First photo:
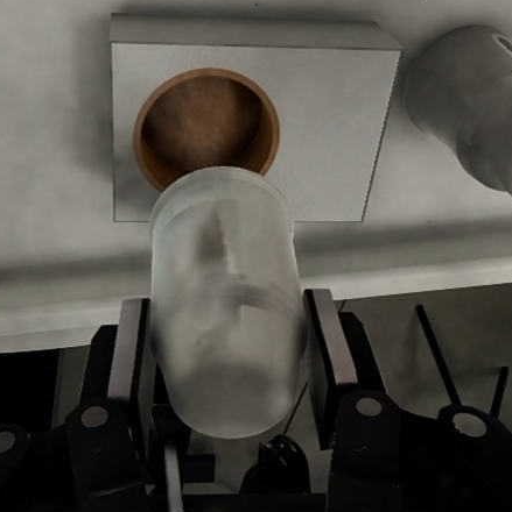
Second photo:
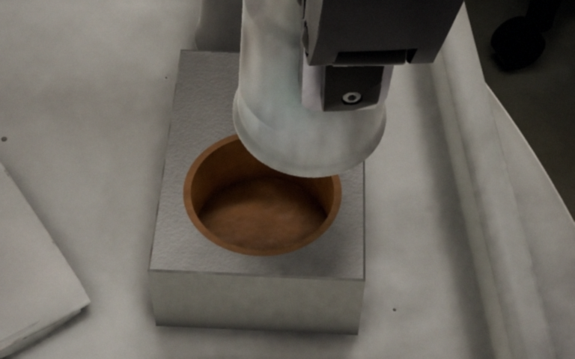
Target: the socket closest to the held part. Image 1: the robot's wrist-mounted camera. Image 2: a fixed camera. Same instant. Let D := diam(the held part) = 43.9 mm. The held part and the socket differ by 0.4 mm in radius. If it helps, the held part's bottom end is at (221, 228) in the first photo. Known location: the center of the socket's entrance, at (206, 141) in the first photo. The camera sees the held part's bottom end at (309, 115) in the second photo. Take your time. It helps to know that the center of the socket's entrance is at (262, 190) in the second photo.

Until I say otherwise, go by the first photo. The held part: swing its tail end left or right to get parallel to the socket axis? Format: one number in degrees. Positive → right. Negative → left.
5
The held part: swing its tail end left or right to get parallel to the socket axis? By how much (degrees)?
right, 5 degrees
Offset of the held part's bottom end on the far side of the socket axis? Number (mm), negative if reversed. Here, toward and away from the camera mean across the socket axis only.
13.3
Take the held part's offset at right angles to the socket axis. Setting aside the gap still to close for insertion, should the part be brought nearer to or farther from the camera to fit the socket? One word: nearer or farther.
nearer
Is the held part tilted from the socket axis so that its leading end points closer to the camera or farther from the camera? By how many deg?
closer, 1 degree
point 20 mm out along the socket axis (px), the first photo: (213, 168)
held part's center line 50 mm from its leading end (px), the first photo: (228, 340)
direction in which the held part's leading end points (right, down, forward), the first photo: [-0.01, -0.62, 0.78]
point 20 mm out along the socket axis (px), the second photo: (262, 149)
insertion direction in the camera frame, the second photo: [-0.02, 0.62, 0.79]
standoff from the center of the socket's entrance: 33.9 mm
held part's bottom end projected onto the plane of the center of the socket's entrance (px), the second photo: (305, 188)
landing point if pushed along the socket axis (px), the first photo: (209, 176)
